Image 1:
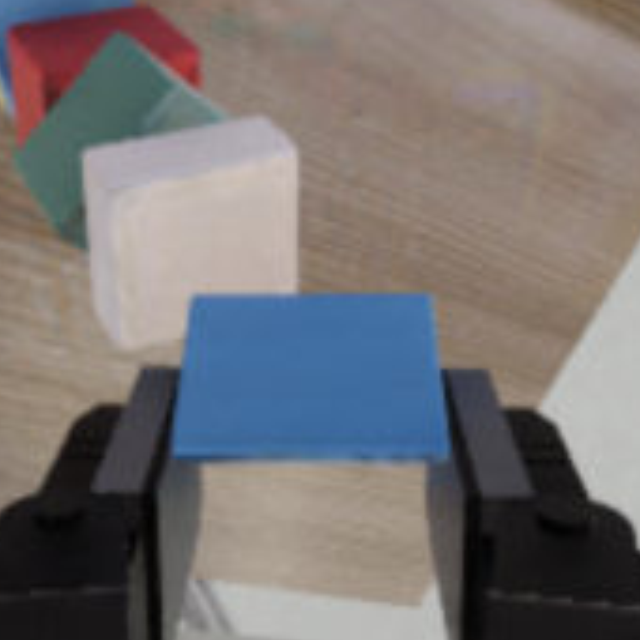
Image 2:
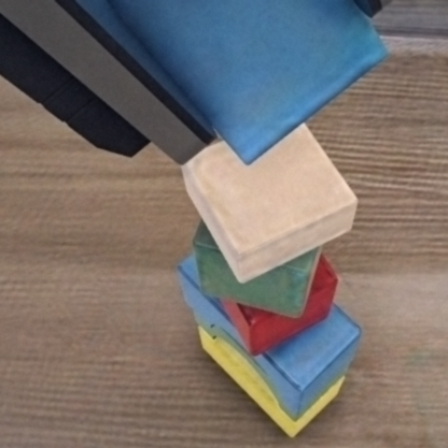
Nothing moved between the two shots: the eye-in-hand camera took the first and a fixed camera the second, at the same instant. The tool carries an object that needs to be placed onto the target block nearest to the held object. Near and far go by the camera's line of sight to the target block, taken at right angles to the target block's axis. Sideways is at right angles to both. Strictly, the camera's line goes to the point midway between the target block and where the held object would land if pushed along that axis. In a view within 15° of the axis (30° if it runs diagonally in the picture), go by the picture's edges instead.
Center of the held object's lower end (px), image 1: (313, 376)
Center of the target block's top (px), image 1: (209, 253)
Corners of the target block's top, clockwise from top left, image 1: (106, 187), (301, 148), (301, 311), (120, 356)
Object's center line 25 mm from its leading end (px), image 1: (311, 519)
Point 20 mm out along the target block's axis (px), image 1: (262, 317)
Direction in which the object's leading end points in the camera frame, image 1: [0.06, -0.56, 0.83]
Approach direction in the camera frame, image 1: [-0.39, -0.44, 0.81]
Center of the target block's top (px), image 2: (269, 177)
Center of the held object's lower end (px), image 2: (271, 53)
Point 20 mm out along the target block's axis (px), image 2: (270, 117)
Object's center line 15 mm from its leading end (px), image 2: (238, 4)
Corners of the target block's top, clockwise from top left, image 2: (177, 156), (296, 108), (361, 198), (238, 257)
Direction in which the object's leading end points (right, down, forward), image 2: [0.26, 0.16, 0.95]
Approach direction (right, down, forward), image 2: [-0.08, 0.46, 0.89]
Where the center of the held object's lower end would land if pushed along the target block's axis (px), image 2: (269, 176)
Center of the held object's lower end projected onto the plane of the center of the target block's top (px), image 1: (210, 252)
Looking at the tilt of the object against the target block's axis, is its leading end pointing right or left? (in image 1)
Right
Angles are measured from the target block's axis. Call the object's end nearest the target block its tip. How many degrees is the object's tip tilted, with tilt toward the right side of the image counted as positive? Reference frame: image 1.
24°
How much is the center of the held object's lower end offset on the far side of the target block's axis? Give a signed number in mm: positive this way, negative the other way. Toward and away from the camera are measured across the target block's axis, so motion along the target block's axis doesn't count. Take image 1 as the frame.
-0.1
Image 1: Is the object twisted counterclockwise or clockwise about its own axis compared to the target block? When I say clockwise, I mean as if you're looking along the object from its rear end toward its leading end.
Counterclockwise
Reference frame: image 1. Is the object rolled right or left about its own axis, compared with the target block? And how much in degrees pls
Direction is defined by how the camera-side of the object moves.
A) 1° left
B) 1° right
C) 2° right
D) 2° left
D
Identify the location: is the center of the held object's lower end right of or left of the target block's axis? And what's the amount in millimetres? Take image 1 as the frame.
Right, 0.2 mm
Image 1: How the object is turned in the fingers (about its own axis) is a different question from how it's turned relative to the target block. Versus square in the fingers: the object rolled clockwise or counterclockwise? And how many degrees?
Counterclockwise, 1°
